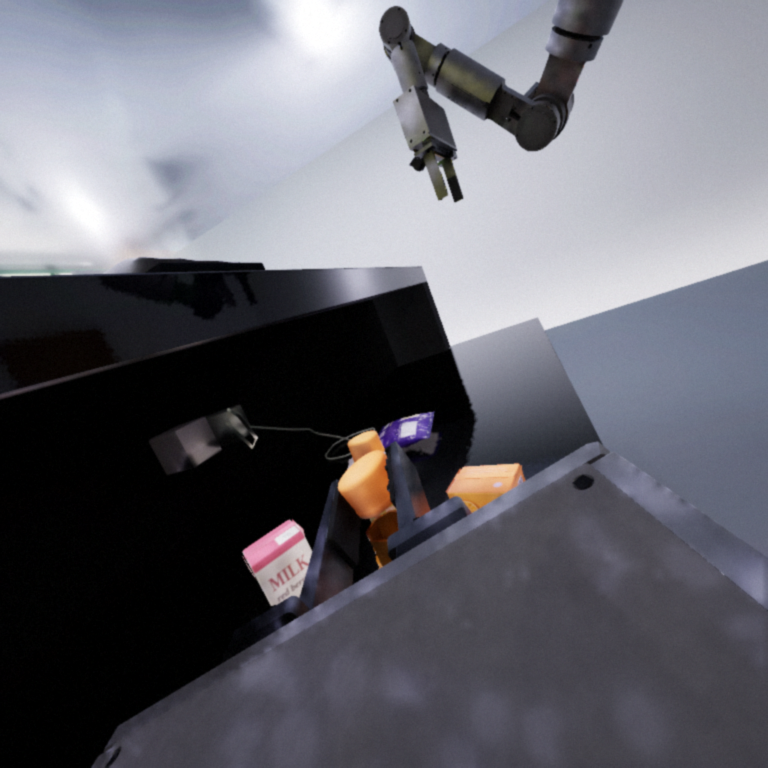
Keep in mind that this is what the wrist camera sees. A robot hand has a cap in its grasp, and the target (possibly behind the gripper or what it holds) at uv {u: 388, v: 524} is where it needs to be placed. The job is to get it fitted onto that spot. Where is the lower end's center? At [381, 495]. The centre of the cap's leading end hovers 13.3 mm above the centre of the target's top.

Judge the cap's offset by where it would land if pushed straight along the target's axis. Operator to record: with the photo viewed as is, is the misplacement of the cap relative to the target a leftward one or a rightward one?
Rightward
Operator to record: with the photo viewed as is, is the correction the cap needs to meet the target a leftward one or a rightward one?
Leftward
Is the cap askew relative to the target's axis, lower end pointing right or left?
right
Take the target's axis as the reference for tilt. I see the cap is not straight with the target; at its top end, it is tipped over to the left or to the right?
It is tipped to the left.
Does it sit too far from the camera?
Yes.
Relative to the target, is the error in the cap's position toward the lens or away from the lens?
Away from the lens
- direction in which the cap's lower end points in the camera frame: [0.60, 0.78, 0.19]
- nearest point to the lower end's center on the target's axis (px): [378, 502]
